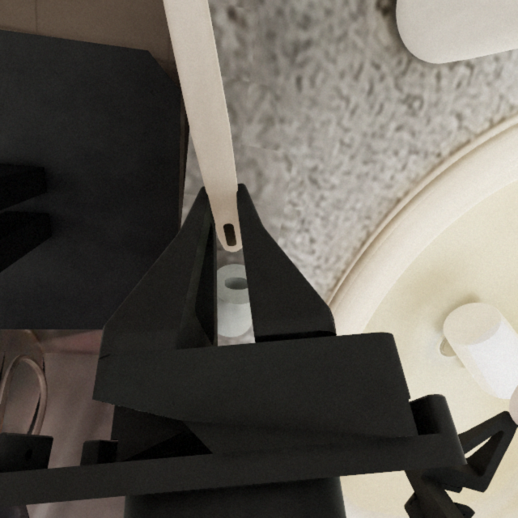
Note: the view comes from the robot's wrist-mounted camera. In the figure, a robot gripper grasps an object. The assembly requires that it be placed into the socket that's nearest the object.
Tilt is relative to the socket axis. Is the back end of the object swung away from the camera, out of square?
No
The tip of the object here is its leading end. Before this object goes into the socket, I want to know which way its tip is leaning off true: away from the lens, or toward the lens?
Away from the lens
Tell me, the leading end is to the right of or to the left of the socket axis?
Left
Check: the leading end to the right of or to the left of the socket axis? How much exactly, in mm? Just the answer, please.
5 mm left
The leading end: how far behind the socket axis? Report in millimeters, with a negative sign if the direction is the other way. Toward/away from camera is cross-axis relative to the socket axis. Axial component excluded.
+2
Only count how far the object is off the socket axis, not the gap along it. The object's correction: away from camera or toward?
Toward the camera.
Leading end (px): [233, 249]
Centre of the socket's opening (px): [237, 283]
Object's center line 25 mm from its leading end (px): [227, 218]
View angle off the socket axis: 37°
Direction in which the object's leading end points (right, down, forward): [0.04, 0.51, 0.86]
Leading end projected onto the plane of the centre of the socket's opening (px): [228, 279]
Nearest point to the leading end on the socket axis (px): [242, 253]
